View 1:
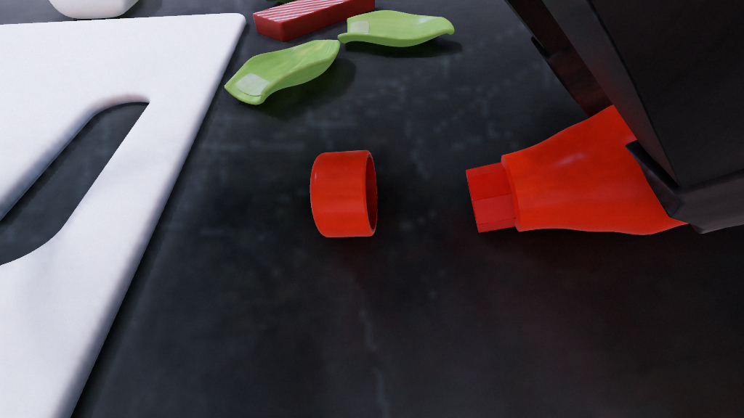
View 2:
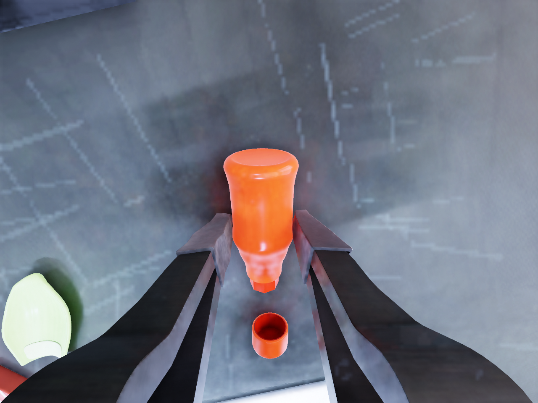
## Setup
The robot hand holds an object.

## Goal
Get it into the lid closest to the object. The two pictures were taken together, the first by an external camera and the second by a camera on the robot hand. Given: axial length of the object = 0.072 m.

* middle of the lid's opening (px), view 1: [371, 193]
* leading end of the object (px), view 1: [471, 201]
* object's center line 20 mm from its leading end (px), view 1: [560, 183]
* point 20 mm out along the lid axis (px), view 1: [458, 189]
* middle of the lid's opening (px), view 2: [270, 325]
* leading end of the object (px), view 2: [264, 281]
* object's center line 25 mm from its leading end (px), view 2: [263, 246]
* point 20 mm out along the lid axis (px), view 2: [270, 296]
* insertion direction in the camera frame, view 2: [-0.01, 0.96, 0.28]
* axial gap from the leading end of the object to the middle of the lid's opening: 24 mm
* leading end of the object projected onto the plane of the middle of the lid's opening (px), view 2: [264, 315]
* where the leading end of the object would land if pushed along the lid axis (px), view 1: [376, 205]
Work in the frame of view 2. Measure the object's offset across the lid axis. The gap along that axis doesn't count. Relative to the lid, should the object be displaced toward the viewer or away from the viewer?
Toward the viewer
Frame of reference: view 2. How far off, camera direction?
7 mm too far from the camera.
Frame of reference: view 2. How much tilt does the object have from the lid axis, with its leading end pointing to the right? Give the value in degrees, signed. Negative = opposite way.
1
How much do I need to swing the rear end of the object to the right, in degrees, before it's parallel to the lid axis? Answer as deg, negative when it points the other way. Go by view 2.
1
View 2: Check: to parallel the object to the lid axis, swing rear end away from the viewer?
yes
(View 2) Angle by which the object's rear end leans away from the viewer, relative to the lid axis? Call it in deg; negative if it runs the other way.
-12
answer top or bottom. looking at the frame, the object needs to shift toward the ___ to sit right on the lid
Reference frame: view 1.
top
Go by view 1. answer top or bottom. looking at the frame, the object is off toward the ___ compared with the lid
bottom
